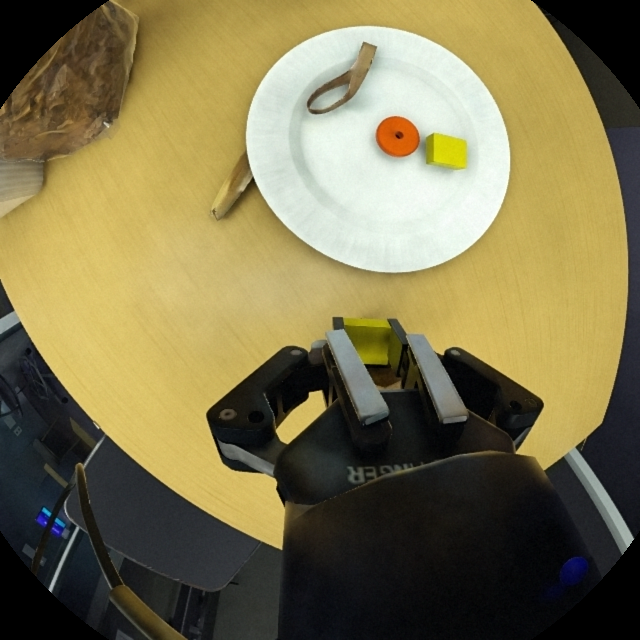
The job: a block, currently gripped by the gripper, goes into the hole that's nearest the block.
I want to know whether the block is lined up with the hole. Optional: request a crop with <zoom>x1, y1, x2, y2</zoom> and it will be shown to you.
<zoom>310, 290, 430, 410</zoom>
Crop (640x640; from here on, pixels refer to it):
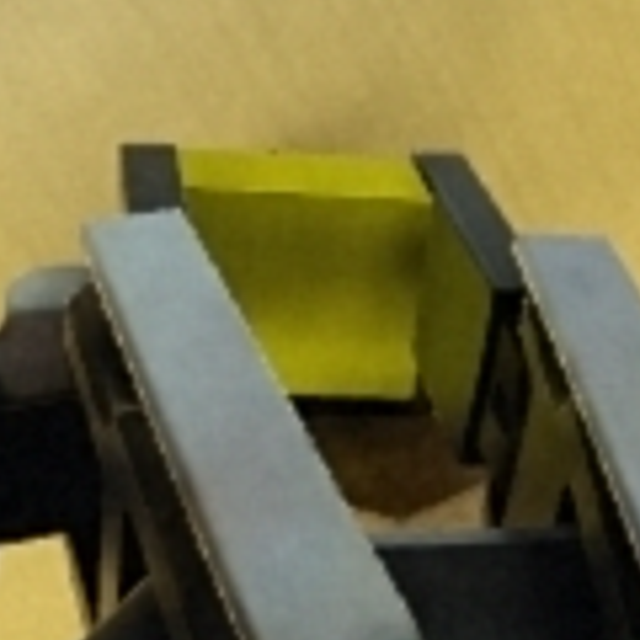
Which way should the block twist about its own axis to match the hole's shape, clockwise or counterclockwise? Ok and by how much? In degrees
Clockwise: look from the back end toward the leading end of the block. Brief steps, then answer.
Across its leading end, its midline runs from (155, 362) to (407, 375)
Matched to the hole, that would run from (155, 369) to (405, 368)
So it's rolled about 6° clockwise
So: counterclockwise, 6 degrees
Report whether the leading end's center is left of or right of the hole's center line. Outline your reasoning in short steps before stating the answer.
Leading end at (282, 369), hole at (354, 386)
Gap along the axis ≈ 2.4 mm
Pushed straight in, it lands at (280, 385)
Its miss has a component of 73.5 px left
Scale that way ≈ 7.85 px/mm
Offset = 73.5 / 7.85 = 9.4 mm
So: left
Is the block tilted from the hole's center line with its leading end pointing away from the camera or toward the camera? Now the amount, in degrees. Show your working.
Leading end at (282, 369)
20 mm back along its center line: (297, 226)
If it were straight, that would be at (297, 227)
The difference has a component of 1.1 px away from the camera
At about 3.69 px/mm, that's 1.1 / 3.69 = 0.3 mm
Its back end leans asin(0.3 / 20) = 1° that way, so its leading end points toward the camera
So: toward, 1 degree
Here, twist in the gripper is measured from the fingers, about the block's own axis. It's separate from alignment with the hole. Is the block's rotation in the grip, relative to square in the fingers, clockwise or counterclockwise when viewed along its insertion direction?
Clockwise
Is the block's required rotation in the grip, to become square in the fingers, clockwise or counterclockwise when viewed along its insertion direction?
Counterclockwise
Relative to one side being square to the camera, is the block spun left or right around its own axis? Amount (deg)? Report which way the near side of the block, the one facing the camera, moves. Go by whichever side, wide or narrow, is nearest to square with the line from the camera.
right, 6 degrees
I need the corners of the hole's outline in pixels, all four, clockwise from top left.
(219, 358), (465, 356), (492, 413), (231, 418)
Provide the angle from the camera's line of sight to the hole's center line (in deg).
58 degrees
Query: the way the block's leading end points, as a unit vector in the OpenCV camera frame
[-0.02, 0.92, 0.39]
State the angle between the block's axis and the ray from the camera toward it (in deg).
59 degrees
